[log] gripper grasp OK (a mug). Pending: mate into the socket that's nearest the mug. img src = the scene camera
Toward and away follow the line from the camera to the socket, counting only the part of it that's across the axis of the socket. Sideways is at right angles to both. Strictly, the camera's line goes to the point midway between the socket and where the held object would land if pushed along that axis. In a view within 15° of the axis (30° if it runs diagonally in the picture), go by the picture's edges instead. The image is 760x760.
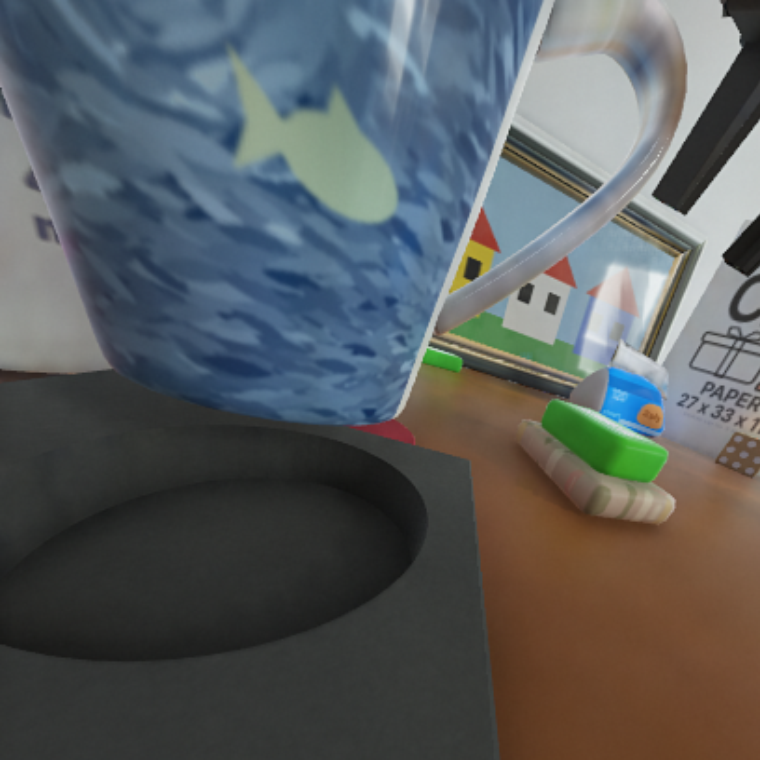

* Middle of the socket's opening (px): [261, 493]
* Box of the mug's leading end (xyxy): [110, 354, 399, 428]
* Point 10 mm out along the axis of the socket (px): [262, 450]
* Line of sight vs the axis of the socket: 57 degrees
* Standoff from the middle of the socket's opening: 12.5 mm
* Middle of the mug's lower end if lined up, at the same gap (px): [262, 438]
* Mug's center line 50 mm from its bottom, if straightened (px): [296, 161]
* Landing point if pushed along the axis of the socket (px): [283, 429]
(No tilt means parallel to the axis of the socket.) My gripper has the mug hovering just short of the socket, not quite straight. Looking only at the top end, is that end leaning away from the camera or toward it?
Away from the camera.
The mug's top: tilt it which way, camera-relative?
Toward the camera.
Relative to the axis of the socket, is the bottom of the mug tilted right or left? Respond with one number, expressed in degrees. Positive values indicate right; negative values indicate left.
-1
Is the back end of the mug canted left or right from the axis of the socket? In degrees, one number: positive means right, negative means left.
1
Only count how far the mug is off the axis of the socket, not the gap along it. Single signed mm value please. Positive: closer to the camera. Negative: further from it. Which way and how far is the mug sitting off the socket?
-34.8
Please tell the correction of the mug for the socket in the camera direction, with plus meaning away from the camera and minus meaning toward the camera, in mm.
-34.8 mm
